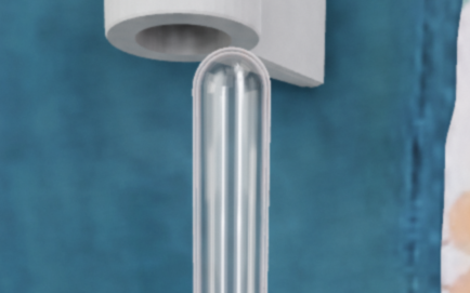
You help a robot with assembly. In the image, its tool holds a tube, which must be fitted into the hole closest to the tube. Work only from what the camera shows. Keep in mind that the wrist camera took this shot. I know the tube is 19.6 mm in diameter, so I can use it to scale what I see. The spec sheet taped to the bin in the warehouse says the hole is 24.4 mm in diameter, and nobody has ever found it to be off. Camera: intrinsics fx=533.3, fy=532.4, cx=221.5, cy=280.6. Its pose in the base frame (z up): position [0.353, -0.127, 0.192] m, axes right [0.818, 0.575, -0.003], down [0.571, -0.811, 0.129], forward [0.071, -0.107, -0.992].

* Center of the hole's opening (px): (183, 40)
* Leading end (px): (231, 48)
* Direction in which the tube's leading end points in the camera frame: [0.00, -0.99, -0.16]
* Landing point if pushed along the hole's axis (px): (231, 38)
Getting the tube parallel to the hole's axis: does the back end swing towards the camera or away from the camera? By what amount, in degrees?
Towards, 2°
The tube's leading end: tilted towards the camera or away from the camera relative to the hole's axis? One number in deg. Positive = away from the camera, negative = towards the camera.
-2
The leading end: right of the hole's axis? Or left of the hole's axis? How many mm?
Right, 12 mm
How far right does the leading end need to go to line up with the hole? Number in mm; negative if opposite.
-12
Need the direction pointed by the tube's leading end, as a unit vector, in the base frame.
[-0.57, 0.82, 0.03]
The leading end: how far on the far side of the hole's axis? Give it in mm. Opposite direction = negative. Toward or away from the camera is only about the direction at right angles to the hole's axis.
-2
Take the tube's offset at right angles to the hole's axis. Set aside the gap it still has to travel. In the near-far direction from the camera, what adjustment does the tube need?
Move it farther from the camera.
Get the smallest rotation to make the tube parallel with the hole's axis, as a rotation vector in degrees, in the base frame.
[-1, -1, 0]
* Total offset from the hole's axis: 12 mm
